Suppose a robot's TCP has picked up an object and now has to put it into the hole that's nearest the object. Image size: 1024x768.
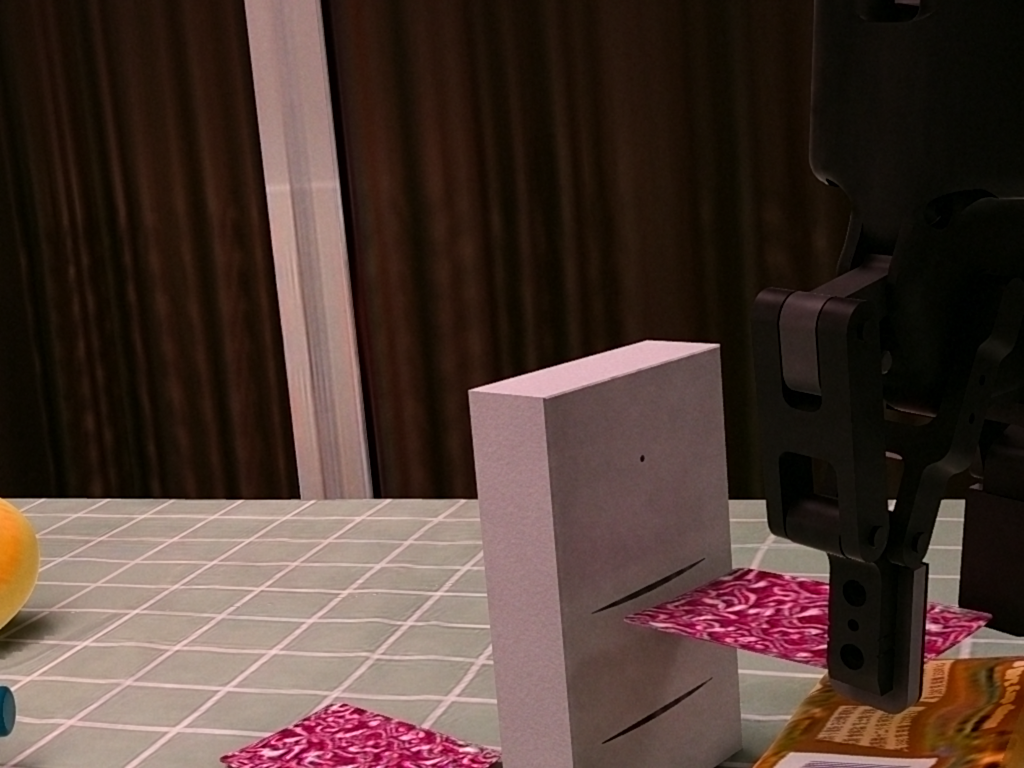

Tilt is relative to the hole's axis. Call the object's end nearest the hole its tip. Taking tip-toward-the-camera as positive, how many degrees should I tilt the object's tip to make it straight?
3 degrees

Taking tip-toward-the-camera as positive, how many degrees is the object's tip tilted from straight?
-3 degrees

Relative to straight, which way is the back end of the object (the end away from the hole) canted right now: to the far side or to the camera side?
Camera side
